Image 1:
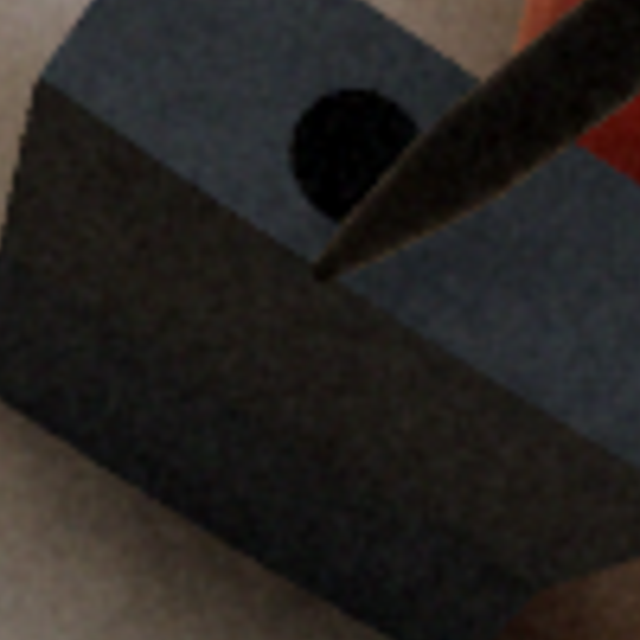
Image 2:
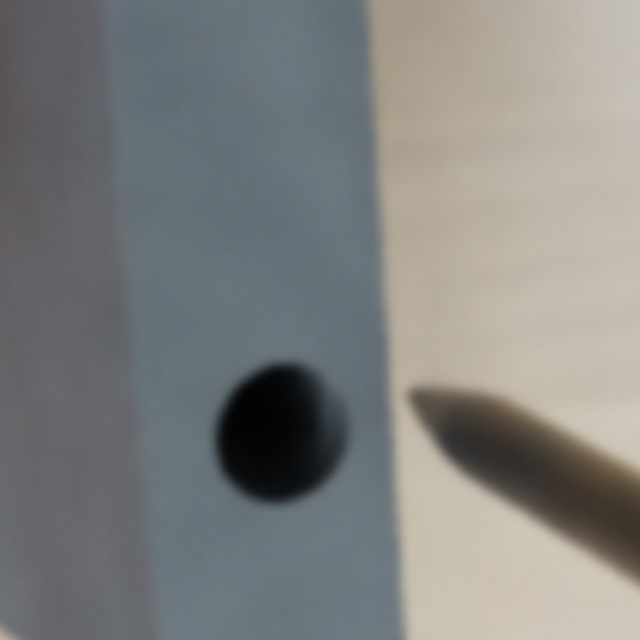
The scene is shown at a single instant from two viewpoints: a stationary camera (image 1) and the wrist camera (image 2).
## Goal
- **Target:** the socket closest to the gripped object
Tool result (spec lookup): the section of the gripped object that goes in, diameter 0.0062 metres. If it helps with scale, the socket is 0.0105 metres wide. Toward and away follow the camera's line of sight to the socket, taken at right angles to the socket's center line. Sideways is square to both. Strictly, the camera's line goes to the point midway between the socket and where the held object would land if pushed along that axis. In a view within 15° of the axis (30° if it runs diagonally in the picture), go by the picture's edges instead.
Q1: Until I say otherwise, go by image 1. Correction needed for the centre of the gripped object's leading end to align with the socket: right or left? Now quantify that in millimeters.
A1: 2.0 mm right
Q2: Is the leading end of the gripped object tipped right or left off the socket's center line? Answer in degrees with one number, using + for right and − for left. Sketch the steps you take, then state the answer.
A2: Leading end at (321, 272)
30 mm back along its center line: (540, 102)
If it were straight, that would be at (429, 146)
The difference has a component of 109.2 px right
At about 16.86 px/mm, that's 109.2 / 16.86 = 6.5 mm
Its tail end leans asin(6.5 / 30) = 13° that way, so its leading end points left
Final answer: -13
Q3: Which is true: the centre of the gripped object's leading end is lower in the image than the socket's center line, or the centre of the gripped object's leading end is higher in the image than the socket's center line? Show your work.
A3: Leading end at (321, 272), socket at (360, 158)
Gap along the axis ≈ 2.4 mm
Pushed straight in, it lands at (314, 280)
Its miss has a component of 129.3 px toward the bottom of the picture
Scale that way ≈ 13.32 px/mm
Offset = 129.3 / 13.32 = 9.7 mm
Final answer: Lower
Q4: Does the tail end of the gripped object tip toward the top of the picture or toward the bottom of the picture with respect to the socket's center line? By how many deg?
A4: 9 deg up
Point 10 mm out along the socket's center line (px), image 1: (392, 116)
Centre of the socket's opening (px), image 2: (283, 433)
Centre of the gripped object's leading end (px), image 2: (417, 396)
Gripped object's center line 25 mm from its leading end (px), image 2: (502, 446)
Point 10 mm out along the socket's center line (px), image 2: (344, 468)
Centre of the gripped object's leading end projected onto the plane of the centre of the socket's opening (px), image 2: (402, 389)
